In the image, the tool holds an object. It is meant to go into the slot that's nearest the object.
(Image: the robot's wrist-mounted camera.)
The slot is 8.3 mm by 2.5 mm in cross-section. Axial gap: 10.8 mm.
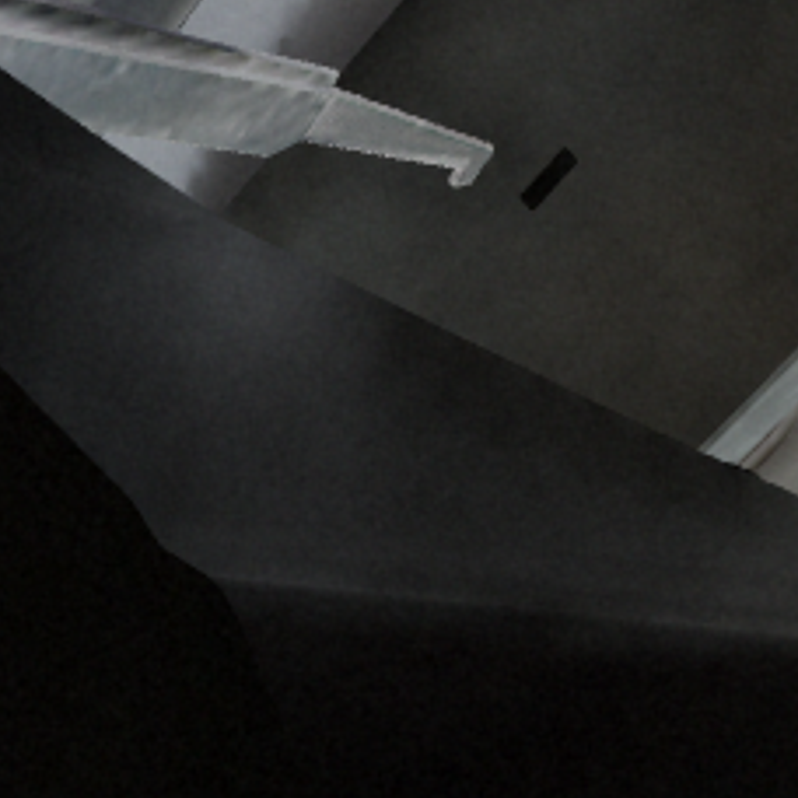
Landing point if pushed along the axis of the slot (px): [524, 173]

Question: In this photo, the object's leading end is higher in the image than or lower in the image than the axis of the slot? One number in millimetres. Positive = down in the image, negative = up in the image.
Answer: 0

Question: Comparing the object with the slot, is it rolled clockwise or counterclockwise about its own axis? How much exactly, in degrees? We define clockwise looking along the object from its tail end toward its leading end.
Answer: 1.4 degrees clockwise

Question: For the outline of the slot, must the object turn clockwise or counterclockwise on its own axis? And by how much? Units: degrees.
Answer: 1.4 degrees counterclockwise

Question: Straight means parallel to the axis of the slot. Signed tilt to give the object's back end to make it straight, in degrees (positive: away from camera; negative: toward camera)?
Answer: -3.2°

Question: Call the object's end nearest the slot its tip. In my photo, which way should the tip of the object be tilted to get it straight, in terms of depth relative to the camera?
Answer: Away from the camera
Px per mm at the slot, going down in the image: 8.7
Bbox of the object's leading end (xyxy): [462, 143, 501, 187]
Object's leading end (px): [481, 165]

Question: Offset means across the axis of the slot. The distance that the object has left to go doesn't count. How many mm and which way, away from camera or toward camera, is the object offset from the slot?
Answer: 3 mm away from the camera.
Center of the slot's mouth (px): [548, 179]
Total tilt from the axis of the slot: 3.2 degrees
